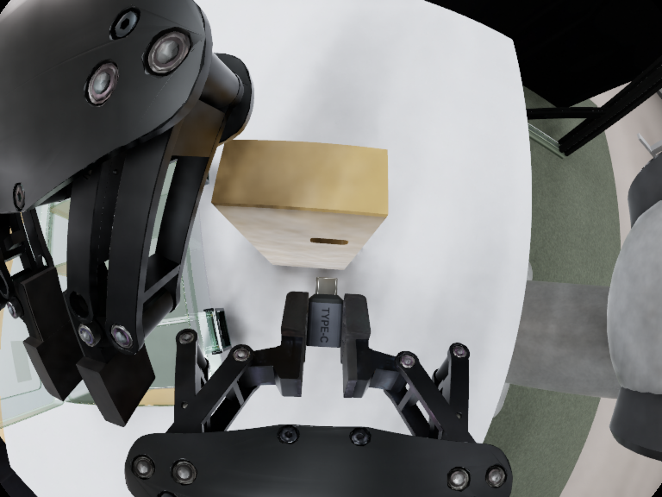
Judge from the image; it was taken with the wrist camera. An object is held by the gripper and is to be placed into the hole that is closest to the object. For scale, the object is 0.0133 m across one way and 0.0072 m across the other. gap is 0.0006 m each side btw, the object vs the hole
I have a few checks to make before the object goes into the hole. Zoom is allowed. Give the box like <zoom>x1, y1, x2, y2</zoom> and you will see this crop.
<zoom>230, 180, 400, 350</zoom>
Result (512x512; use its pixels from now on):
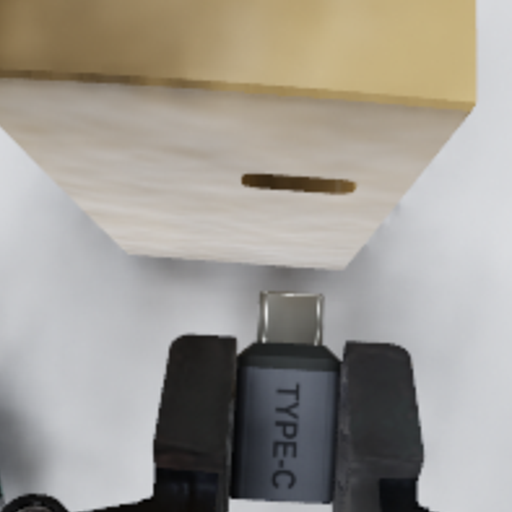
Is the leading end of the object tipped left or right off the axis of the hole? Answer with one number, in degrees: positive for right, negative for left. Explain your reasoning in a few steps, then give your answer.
Leading end at (292,293)
20 mm back along its center line: (283,452)
If it were straight, that would be at (281,452)
The difference has a component of 2.0 px right
At about 8.09 px/mm, that's 2.0 / 8.09 = 0.2 mm
Its rear end leans asin(0.2 / 20) = 1° that way, so its leading end points left
Answer: -1
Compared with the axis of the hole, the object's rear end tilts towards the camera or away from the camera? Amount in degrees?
towards, 3°
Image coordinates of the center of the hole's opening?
(298,184)
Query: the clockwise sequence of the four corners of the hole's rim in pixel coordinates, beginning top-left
(240,172), (360,180), (352,195), (241,187)
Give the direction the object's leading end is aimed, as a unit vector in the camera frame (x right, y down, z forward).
[0.05, -0.97, 0.25]
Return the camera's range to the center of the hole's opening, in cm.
10.6 cm
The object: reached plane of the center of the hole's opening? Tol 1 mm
no
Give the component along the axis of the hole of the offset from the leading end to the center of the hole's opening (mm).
13.6 mm
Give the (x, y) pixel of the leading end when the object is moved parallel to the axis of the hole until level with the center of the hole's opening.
(299,188)
